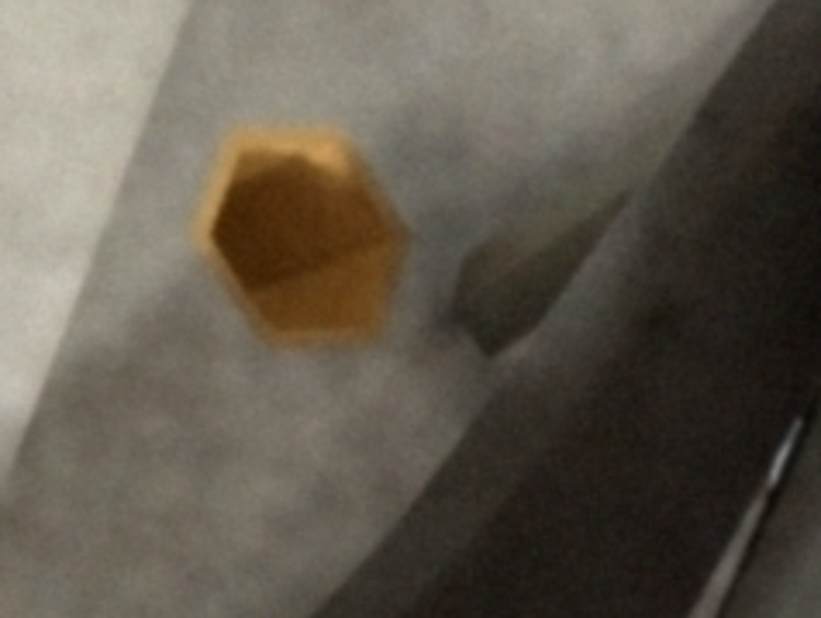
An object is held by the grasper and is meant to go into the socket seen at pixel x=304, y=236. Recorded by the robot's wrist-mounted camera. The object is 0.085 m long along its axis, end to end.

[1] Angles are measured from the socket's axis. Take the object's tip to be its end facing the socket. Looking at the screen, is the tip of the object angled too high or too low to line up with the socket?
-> Too low

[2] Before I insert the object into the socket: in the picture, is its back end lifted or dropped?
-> Lifted

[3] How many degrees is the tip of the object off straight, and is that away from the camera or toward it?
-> 6°, toward the camera

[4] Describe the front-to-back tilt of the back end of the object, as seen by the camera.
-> Leaning away from the camera

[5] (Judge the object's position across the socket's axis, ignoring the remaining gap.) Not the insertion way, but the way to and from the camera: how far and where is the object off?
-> 7 mm too far from the camera

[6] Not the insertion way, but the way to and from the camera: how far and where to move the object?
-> 7 mm closer to the camera

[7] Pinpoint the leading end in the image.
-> [498, 308]

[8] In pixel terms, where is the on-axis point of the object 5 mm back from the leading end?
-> [568, 263]

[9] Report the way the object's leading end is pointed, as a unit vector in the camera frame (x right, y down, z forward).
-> [-0.64, 0.50, 0.58]

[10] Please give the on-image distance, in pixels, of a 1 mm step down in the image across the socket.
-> 23.8

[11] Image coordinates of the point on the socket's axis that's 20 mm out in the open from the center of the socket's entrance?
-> [583, 123]

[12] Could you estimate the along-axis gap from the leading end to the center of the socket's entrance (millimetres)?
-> 1 mm

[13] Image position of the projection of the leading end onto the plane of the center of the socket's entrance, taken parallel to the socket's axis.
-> [483, 314]
